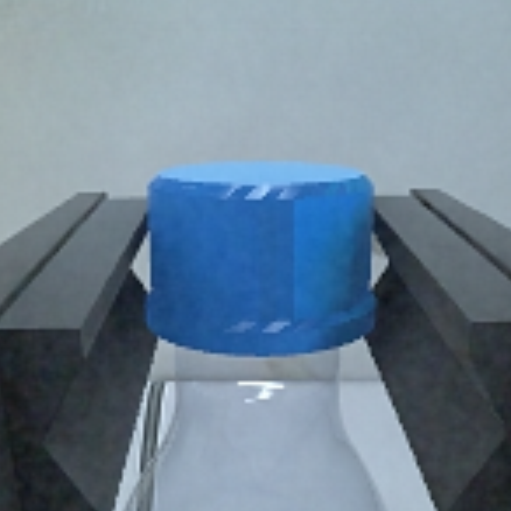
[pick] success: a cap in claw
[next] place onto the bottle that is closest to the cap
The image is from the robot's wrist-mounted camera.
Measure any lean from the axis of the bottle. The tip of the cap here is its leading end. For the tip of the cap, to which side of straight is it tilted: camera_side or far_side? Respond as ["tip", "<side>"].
["tip", "camera_side"]
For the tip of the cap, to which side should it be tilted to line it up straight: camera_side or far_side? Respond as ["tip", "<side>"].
["tip", "far_side"]
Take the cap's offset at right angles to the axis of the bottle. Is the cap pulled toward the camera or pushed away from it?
pulled
